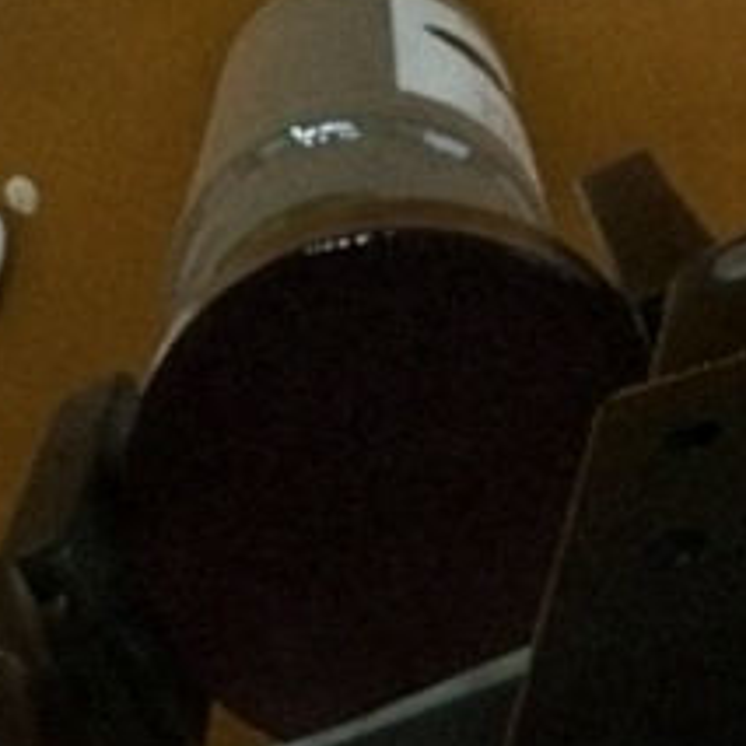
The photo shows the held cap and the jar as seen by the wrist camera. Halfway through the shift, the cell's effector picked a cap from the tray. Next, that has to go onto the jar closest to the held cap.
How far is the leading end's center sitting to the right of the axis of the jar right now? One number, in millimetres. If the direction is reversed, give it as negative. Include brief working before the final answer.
Leading end at (409, 465), jar at (365, 355)
Gap along the axis ≈ 29.9 mm
Pushed straight on, it lands at (401, 317)
Its miss has a component of 37.3 px to the right
Scale that way ≈ 10.3 px/mm
Offset = 37.3 / 10.3 = 3.6 mm
Final answer: 3.6
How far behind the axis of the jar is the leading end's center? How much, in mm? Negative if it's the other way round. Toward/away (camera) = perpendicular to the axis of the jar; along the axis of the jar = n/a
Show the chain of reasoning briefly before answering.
Leading end at (409, 465), jar at (365, 355)
Gap along the axis ≈ 29.9 mm
Pushed straight on, it lands at (401, 317)
Its miss has a component of 37.4 px toward the viewer
Scale that way ≈ 9.4 px/mm
Offset = 37.4 / 9.4 = 4.0 mm
Final answer: -4.0
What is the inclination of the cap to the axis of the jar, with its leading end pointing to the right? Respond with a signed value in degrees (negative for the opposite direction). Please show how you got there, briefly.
Leading end at (409, 465)
10 mm back along its center line: (409, 510)
If it were straight, that would be at (413, 527)
The difference has a component of 3.3 px to the left
At about 13.25 px/mm, that's 3.3 / 13.25 = 0.2 mm
Its rear end leans asin(0.2 / 10) = 1° that way, so its leading end points to the right
Final answer: 1
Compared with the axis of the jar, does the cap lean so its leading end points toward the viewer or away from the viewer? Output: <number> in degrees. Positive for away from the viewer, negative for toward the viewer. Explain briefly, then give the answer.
Leading end at (409, 465)
10 mm back along its center line: (409, 510)
If it were straight, that would be at (413, 527)
The difference has a component of 17.1 px toward the viewer
At about 11.43 px/mm, that's 17.1 / 11.43 = 1.5 mm
Its rear end leans asin(1.5 / 10) = 9° that way, so its leading end points away from the viewer
Final answer: 9
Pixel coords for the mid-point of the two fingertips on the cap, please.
(395, 368)
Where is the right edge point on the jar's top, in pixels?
(562, 349)
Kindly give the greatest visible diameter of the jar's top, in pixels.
394
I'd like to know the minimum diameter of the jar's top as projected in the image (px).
351
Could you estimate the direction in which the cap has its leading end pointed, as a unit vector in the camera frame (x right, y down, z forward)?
[-0.01, -0.27, 0.96]
